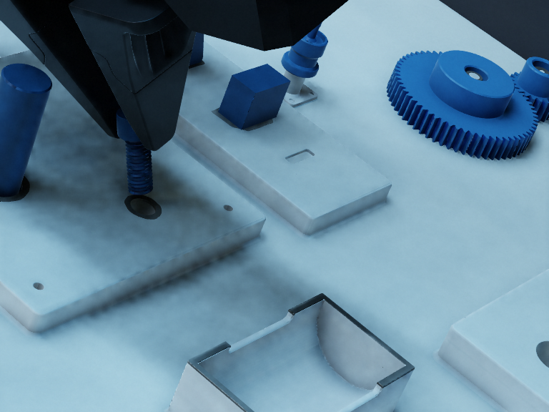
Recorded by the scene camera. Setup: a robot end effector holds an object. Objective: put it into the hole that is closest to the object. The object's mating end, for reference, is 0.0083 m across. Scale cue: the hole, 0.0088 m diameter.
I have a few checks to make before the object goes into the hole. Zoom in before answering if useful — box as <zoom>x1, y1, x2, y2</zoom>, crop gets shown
<zoom>90, 110, 220, 240</zoom>
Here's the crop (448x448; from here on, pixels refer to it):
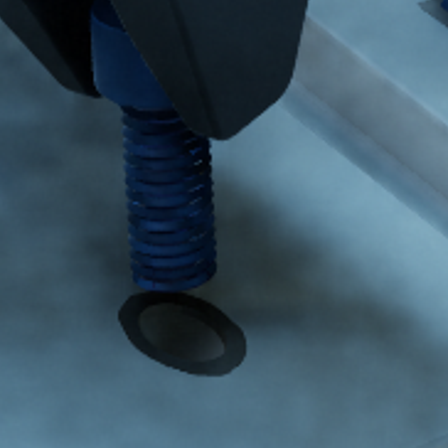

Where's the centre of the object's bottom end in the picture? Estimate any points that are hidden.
(173, 272)

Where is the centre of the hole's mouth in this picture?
(183, 332)

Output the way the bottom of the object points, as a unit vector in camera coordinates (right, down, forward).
[0.02, 0.89, 0.46]

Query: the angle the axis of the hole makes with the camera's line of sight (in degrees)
56

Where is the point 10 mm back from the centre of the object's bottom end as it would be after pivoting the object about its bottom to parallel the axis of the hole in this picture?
(203, 190)

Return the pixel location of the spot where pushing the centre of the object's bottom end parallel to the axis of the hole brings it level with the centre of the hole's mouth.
(164, 300)

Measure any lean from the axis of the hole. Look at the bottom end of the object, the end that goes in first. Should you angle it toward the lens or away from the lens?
away

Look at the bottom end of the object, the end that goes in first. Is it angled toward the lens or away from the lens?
toward

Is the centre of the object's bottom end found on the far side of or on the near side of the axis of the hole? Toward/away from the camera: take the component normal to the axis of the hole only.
Far side

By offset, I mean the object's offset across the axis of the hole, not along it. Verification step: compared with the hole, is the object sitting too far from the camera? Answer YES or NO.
YES

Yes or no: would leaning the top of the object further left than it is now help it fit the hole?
no

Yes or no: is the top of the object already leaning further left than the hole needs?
yes
